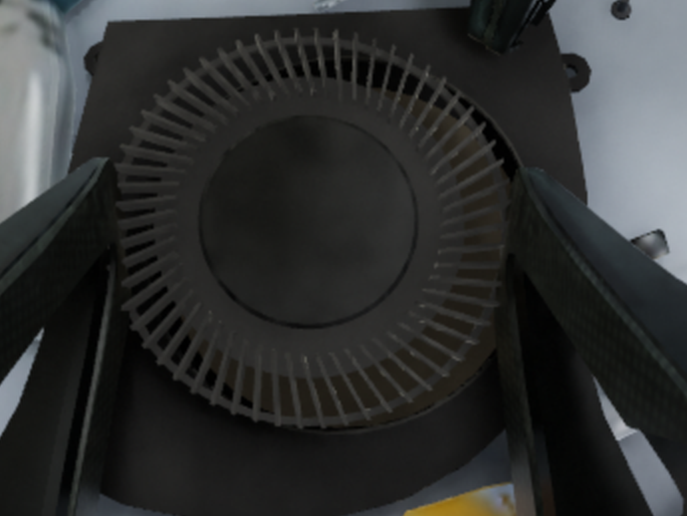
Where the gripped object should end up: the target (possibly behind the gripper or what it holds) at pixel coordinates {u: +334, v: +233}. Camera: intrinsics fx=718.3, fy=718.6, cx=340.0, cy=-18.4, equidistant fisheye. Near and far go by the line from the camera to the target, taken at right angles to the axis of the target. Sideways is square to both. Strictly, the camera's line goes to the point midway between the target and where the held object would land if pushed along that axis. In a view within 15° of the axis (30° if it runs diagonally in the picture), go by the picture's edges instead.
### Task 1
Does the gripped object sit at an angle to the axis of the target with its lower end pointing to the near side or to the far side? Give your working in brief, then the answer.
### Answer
Lower end at (308, 224)
10 mm back along its center line: (307, 213)
If it were straight, that would be at (295, 205)
The difference has a component of 12.7 px to the near side
At about 7.04 px/mm, that's 12.7 / 7.04 = 1.8 mm
Its rear end leans asin(1.8 / 10) = 10° that way, so its lower end points to the far side
Answer: far side

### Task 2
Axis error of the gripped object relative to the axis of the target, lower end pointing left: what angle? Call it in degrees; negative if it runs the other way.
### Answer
4
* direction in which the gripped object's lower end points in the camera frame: [-0.02, 0.47, 0.88]
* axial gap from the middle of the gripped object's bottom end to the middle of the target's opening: 5.9 mm
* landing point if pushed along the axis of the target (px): (315, 234)
